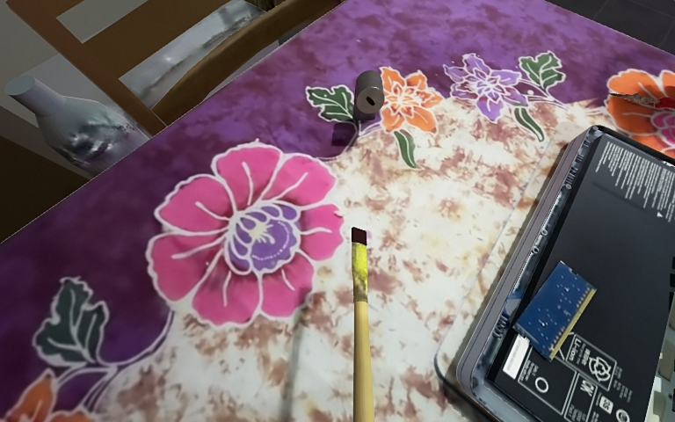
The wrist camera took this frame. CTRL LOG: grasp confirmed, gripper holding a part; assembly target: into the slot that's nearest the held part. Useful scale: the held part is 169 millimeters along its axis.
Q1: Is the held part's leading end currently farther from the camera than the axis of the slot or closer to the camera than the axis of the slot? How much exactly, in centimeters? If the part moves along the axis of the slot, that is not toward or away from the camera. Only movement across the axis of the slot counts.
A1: closer, 0.8 cm

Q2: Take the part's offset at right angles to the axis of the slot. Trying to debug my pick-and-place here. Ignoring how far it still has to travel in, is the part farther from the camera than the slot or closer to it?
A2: Closer

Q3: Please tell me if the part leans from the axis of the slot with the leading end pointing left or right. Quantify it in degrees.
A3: 0°

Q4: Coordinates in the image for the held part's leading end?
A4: (358, 229)

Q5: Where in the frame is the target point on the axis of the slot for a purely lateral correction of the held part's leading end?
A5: (382, 234)

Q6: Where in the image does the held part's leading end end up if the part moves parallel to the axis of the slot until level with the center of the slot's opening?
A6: (354, 94)

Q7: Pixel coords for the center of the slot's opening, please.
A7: (370, 101)

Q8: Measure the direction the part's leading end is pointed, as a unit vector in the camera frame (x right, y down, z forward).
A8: [0.03, -0.83, 0.55]
